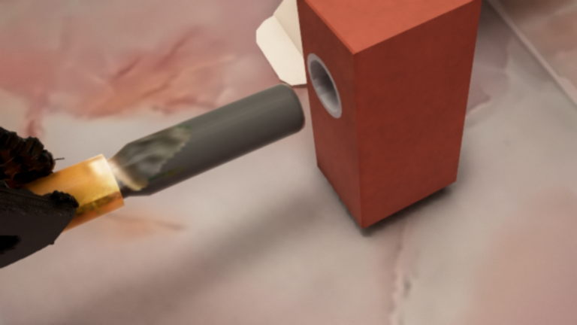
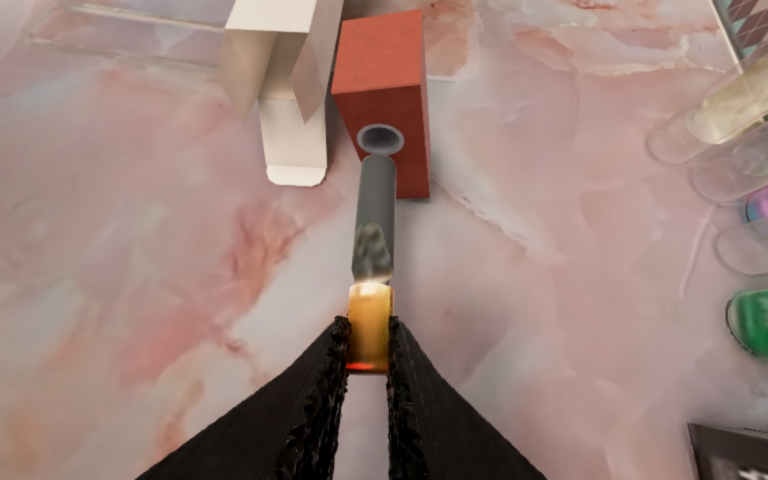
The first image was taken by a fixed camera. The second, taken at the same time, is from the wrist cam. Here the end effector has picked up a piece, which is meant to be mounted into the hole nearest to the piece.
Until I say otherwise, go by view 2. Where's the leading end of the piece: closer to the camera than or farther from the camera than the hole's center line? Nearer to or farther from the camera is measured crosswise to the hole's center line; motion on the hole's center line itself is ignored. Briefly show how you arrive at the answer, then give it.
View 2: leading end at (378, 165), hole at (380, 140)
View 1: leading end at (292, 106), hole at (324, 86)
Let g be the gap along the axis, d the offset away from view 2's camera, and s the offset to the right in view 2
s ≈ 0.1 mm
In view 2 it looks 10.9 mm out along the axis: 0.78 g + 0.63 d = 10.9
In view 1 it looks 11.5 mm out along the axis: 0.95 g + 0.26 d - 0.14 s = 11.5
Solving: g = 11.2 mm, d = 3.5 mm
Final answer: farther
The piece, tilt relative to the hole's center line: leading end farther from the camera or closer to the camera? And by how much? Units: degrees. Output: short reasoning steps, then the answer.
If it were straight, the piece would be seen about 56° from end-on
It's seen about 49° from end-on
Its rear end leans 56 - 49 = 7° closer to the camera, so its leading end points farther from the camera
Final answer: farther, 7°
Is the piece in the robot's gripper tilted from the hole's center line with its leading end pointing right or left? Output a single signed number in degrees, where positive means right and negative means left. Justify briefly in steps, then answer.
Leading end at (378, 165)
50 mm back along its center line: (372, 267)
If it were straight, that would be at (369, 271)
The difference has a component of 2.3 px right
At about 2.57 px/mm, that's 2.3 / 2.57 = 0.9 mm
Its rear end leans asin(0.9 / 50) = 1° that way, so its leading end points left
Final answer: -1
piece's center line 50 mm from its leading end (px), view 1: (142, 167)
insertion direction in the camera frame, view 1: [0.88, -0.42, 0.21]
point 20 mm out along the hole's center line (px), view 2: (377, 178)
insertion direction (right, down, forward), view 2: [0.06, -0.93, 0.35]
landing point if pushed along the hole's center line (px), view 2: (380, 145)
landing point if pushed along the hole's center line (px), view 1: (323, 92)
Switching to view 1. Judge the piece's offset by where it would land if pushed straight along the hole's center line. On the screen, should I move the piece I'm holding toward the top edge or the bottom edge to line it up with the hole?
top
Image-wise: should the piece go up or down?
Up
